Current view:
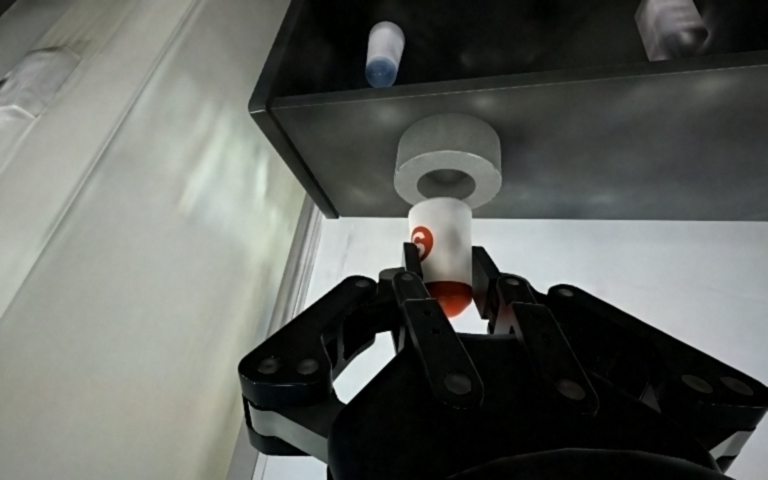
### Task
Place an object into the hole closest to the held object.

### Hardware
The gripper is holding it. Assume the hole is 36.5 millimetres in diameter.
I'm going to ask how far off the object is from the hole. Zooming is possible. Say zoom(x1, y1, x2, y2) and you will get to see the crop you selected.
zoom(290, 50, 580, 340)
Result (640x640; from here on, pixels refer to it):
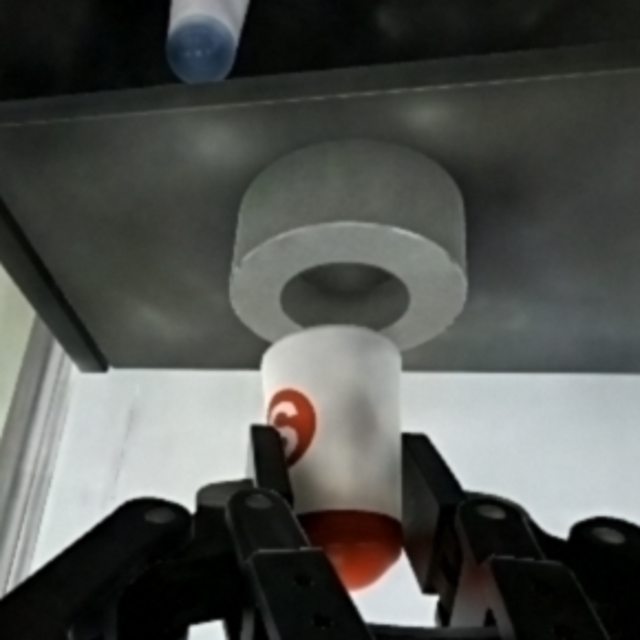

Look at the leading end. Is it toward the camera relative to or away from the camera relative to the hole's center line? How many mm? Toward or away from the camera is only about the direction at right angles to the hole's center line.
8.4 mm toward

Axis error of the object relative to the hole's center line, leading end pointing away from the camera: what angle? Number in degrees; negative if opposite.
0
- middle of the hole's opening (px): [343, 302]
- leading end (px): [329, 358]
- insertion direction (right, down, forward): [0.12, -0.90, 0.41]
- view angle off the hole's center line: 55°
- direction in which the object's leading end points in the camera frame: [0.03, -0.90, 0.43]
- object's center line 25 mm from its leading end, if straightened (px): [324, 446]
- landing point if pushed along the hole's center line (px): [334, 284]
